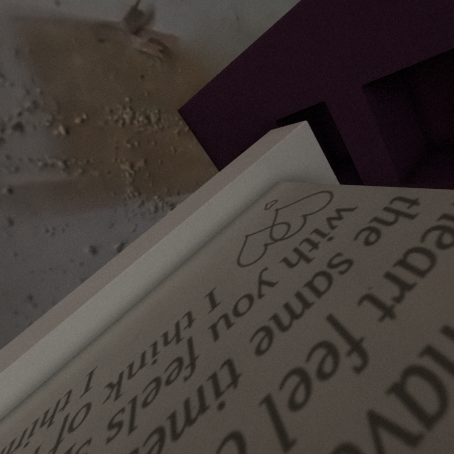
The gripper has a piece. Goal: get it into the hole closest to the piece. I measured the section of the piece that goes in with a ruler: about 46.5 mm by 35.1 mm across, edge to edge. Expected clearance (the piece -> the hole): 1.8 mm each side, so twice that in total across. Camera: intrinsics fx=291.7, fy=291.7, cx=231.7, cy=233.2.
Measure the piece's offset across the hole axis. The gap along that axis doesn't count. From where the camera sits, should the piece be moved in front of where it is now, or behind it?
in front
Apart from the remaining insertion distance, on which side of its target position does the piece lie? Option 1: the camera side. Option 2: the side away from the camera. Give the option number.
2
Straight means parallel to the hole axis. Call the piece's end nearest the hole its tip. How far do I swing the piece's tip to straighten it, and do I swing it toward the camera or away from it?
7°, away from the camera
